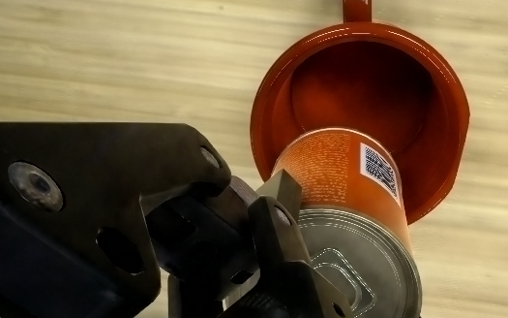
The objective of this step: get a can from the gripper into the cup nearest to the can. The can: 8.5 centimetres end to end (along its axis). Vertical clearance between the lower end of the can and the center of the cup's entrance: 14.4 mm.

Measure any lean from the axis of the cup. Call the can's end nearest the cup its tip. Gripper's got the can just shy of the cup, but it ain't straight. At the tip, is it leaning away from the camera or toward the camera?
Away
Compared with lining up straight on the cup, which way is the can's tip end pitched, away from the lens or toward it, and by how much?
Away from the lens, 3°
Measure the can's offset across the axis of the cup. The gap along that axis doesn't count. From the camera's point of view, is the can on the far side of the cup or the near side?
The far side
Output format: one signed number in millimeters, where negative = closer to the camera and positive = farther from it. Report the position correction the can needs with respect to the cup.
-18
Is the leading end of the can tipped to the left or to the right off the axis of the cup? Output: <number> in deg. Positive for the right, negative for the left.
0
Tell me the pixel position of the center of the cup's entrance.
(358, 139)
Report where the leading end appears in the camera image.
(335, 190)
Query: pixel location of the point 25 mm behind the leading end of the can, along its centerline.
(332, 214)
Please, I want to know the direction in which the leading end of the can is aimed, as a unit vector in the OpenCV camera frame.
[0.07, -0.39, 0.92]
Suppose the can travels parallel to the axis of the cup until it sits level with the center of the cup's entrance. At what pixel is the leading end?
(337, 177)
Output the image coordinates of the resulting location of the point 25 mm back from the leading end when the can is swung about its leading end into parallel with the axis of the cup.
(331, 217)
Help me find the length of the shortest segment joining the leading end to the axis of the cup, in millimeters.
19
